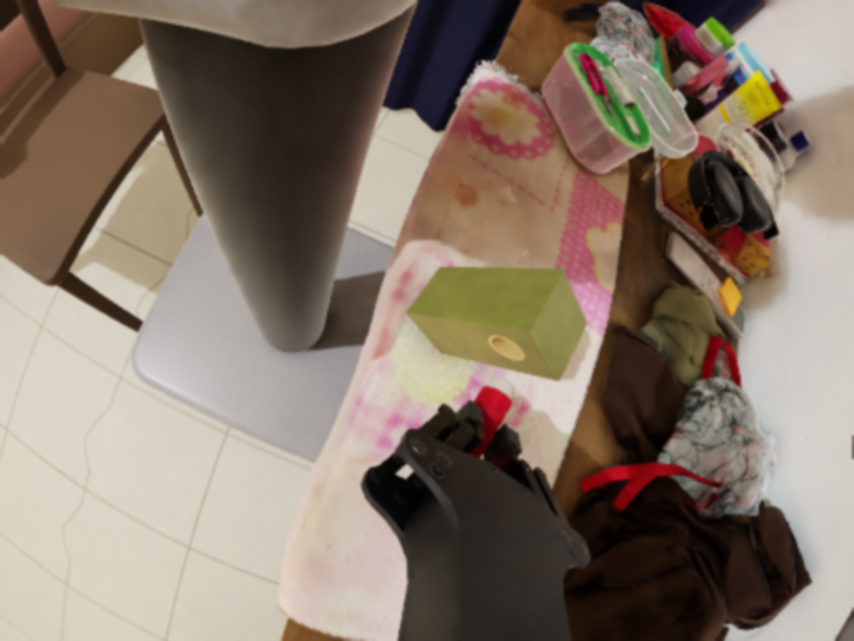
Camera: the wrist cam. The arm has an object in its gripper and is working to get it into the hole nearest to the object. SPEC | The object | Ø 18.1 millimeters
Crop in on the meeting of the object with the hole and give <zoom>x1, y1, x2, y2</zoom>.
<zoom>440, 330, 610, 500</zoom>
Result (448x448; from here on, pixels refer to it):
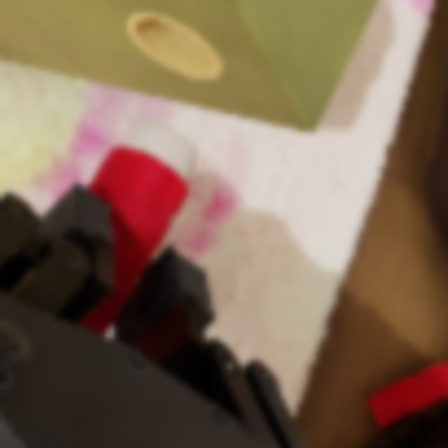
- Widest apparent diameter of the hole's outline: 89 px
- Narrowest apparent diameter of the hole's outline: 36 px
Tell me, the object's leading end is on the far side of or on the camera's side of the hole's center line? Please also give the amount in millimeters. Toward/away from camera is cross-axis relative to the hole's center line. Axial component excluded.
Unclear from this view: somewhere between 10.0 mm to the camera's side and 0.0 mm. I'd look again from closer, or from another side.
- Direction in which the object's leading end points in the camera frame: [0.53, -0.76, 0.36]
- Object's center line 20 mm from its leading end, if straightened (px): x=117, y=224
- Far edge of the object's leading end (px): x=160, y=150
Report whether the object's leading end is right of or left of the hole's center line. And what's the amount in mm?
Right, 8.6 mm
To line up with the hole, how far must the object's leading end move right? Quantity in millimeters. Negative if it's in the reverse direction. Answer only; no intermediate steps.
-8.6
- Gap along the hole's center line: 20.4 mm
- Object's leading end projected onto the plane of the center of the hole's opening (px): x=214, y=58
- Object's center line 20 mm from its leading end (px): x=118, y=224
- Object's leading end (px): x=167, y=140
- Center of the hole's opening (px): x=174, y=46
